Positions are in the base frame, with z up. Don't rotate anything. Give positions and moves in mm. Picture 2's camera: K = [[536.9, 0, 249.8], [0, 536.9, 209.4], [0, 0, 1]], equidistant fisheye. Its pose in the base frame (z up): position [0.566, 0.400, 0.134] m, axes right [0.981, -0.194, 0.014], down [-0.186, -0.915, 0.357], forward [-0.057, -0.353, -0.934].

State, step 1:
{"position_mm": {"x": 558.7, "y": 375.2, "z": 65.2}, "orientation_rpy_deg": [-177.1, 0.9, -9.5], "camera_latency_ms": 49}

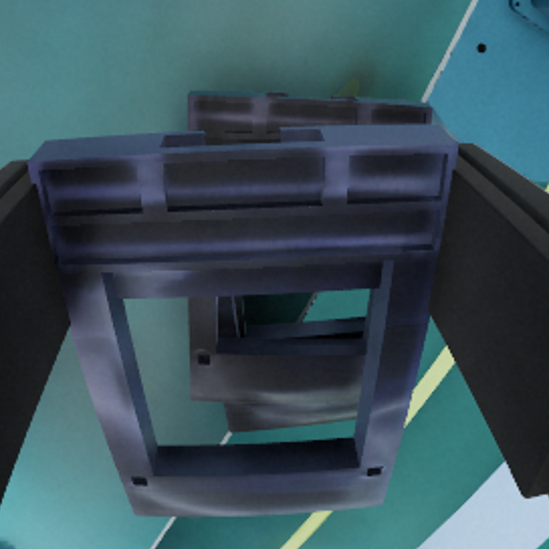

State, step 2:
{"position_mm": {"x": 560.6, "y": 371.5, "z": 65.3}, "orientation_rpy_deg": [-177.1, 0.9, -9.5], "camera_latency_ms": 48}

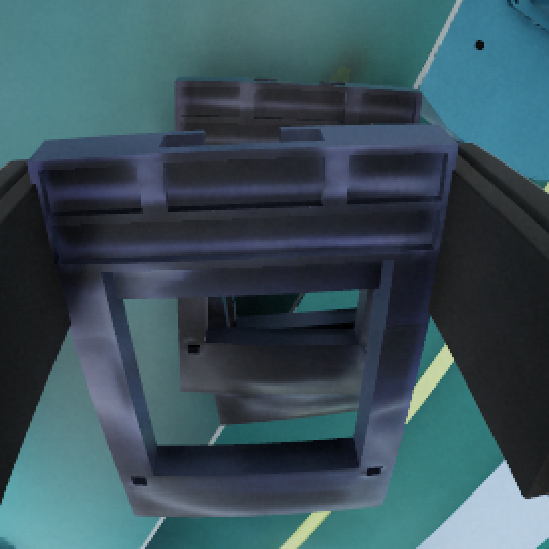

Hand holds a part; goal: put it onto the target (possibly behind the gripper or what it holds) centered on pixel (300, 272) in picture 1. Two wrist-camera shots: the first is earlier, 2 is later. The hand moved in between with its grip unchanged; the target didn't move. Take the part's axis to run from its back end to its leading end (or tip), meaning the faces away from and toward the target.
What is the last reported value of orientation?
[-177.1, 0.9, -9.5]
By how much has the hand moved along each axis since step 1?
{"x": 1.9, "y": -3.7, "z": 0.1}
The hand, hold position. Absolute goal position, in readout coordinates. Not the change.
{"x": 560.6, "y": 371.5, "z": 65.3}
